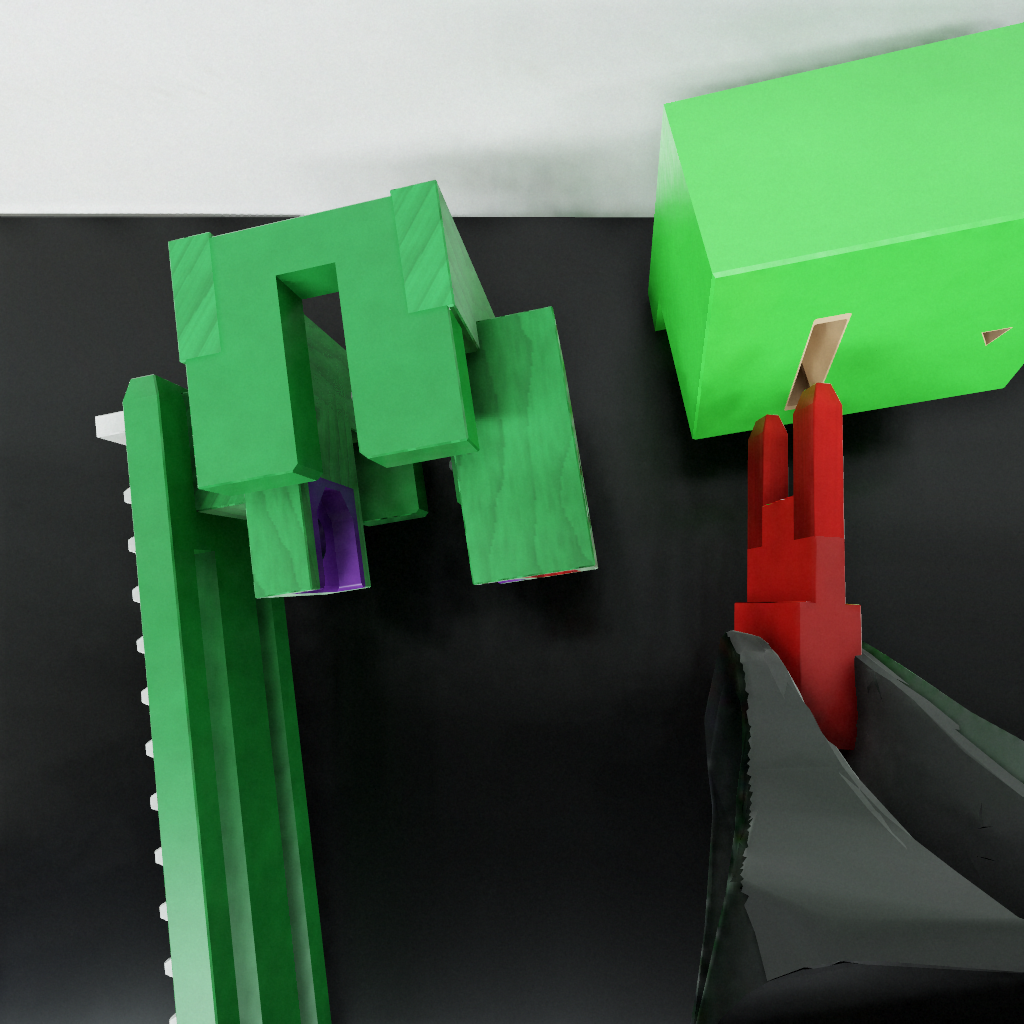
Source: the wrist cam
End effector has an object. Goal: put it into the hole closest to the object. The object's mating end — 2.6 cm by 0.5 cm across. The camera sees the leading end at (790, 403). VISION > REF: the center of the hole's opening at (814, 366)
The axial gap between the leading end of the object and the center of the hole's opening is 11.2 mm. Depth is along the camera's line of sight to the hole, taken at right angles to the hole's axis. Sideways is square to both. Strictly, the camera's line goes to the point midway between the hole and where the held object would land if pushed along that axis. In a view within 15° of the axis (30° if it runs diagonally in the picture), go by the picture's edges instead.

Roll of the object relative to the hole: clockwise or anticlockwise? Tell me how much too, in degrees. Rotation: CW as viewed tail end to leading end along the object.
14° clockwise
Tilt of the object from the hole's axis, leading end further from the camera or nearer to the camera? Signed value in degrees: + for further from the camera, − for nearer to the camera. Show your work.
If it were straight, the object would be seen about 61° from end-on
It's seen about 73° from end-on
Its tail end leans 73 - 61 = 12° further from the camera, so its leading end points nearer to the camera
So: -12
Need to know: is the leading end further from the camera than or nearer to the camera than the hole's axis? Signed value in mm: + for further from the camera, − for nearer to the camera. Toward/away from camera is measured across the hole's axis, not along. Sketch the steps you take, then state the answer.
Leading end at (790, 403), hole at (814, 366)
Gap along the axis ≈ 11.2 mm
Pushed straight in, it lands at (774, 353)
Its miss has a component of 25.8 px nearer to the camera
Scale that way ≈ 2.79 px/mm
Offset = 25.8 / 2.79 = 9.2 mm
So: -9.2
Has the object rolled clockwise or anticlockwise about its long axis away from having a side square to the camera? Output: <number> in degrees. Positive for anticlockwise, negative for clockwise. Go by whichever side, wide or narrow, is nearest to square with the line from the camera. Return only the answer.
-26
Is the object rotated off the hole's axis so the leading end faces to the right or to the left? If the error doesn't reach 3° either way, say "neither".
right
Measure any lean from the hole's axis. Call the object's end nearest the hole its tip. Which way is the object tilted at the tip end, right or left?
Right
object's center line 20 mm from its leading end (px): (790, 512)
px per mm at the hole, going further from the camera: 2.7
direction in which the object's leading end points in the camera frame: [0.05, -0.99, 0.14]
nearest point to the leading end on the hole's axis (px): (831, 414)
